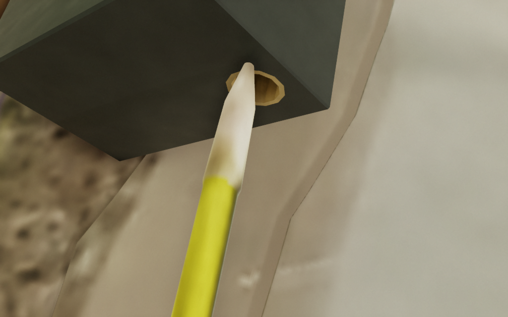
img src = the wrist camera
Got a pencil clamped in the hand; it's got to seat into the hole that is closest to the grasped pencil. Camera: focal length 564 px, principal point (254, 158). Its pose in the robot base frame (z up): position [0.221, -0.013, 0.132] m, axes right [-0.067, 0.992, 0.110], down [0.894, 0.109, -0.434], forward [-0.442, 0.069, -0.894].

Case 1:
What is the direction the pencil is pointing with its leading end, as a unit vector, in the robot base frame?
[-0.99, 0.11, 0.00]
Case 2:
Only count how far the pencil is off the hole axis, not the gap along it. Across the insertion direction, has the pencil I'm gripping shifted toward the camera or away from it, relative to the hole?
It has shifted toward the camera.
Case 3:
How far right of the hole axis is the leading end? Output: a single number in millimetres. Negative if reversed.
-2.1
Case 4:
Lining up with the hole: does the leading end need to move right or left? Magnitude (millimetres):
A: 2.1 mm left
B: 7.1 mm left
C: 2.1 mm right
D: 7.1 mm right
C
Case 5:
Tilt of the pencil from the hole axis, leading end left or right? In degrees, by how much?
0°
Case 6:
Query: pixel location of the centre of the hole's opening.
(255, 88)
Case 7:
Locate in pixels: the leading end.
(248, 65)
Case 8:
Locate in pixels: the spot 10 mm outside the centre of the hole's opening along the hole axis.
(245, 133)
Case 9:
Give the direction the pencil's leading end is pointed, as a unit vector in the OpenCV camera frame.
[0.18, -0.88, 0.44]
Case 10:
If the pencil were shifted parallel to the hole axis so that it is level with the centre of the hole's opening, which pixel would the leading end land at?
(249, 62)
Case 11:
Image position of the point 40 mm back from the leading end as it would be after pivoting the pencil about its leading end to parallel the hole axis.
(196, 286)
